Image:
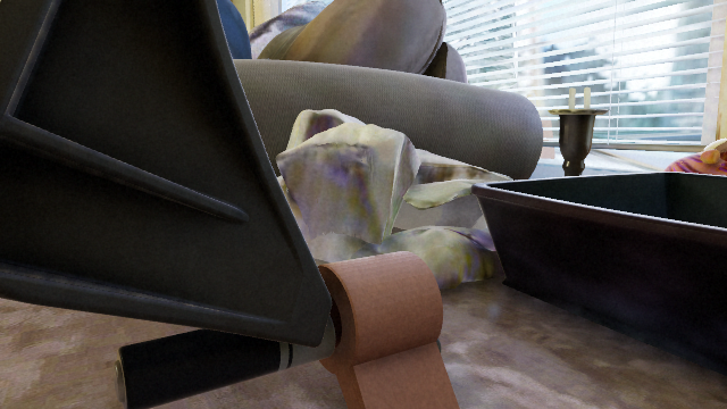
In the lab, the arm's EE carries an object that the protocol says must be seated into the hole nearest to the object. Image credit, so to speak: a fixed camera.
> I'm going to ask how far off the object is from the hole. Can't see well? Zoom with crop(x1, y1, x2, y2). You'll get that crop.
crop(100, 89, 420, 409)
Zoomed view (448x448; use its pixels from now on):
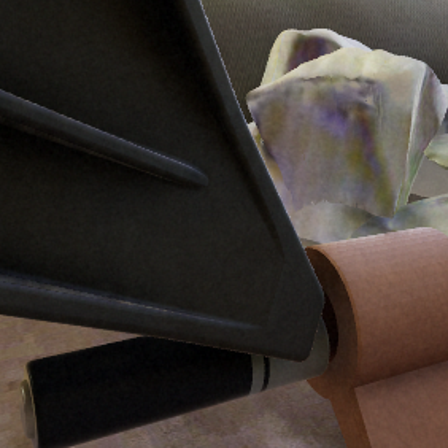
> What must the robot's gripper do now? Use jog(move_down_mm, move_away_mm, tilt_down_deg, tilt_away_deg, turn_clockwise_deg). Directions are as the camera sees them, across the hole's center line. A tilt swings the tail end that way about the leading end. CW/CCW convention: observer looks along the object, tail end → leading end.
jog(-2.3, 1.2, -1, 0, 0)
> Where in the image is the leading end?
(317, 336)
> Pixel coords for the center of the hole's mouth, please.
(317, 323)
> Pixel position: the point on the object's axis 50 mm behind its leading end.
(27, 410)
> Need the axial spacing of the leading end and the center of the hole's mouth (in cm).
0.12 cm
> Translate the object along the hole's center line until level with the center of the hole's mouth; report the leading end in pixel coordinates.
(323, 334)
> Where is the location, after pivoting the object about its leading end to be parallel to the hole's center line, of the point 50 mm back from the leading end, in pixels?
(26, 406)
